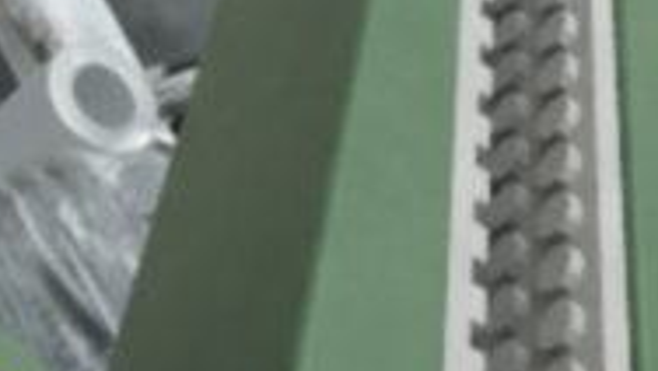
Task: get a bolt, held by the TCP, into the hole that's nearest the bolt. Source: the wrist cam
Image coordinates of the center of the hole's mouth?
(105,95)
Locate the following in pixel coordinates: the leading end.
(191,139)
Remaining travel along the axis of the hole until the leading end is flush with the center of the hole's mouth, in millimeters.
1.5 mm
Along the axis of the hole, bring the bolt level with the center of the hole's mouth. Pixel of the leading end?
(182,148)
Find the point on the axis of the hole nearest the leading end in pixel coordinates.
(114,85)
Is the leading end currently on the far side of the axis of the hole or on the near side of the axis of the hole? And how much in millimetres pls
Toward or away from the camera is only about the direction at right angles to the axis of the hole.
Far side, 2.7 mm
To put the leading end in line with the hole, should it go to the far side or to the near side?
Near side
